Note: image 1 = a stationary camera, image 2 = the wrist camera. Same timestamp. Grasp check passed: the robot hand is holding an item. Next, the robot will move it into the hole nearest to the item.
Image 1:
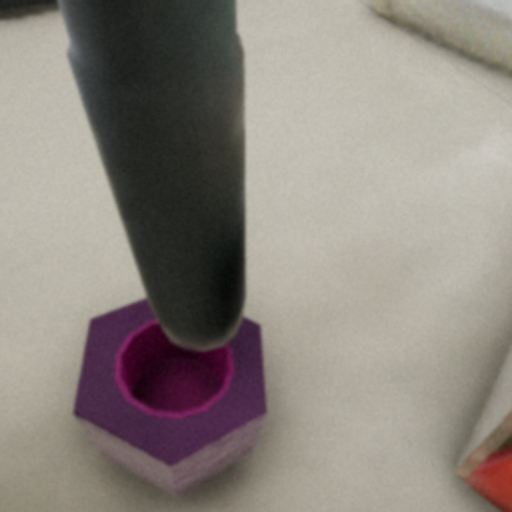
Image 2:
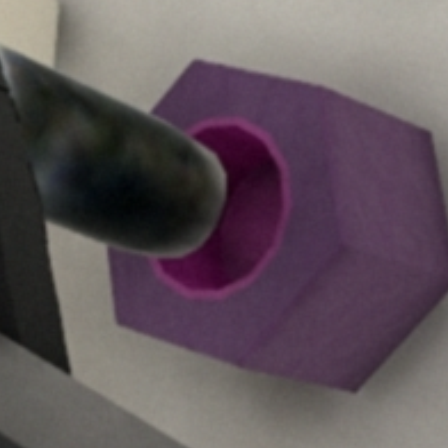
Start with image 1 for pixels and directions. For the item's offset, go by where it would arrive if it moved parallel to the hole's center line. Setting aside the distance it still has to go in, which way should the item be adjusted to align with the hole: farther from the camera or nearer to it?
Nearer
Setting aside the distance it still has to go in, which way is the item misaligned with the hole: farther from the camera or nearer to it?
Farther
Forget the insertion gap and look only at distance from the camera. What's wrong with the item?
Too far from the camera.
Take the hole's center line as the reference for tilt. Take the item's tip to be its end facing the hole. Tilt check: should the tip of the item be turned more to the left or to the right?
left
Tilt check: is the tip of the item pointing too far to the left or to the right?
right
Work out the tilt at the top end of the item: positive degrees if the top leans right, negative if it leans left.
-6°
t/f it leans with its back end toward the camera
false
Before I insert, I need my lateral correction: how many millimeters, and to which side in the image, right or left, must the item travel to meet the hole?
5 mm, left
